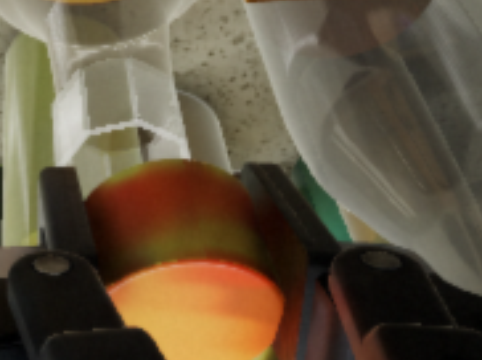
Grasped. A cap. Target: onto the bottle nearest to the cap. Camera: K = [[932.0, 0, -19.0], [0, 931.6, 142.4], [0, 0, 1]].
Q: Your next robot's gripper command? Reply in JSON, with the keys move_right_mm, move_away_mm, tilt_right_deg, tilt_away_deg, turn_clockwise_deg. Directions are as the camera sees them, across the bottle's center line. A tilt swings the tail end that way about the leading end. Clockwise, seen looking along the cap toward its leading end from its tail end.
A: {"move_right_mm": -5.4, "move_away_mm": -1.8, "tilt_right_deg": -1, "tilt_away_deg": -1, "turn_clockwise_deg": 0}
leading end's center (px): [163, 220]
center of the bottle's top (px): [125, 173]
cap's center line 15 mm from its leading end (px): [176, 288]
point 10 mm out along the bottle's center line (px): [130, 211]
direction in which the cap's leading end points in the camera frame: [0.00, -0.66, 0.75]
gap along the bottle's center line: 11 mm
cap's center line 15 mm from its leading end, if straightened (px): [174, 286]
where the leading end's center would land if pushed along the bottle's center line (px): [156, 176]
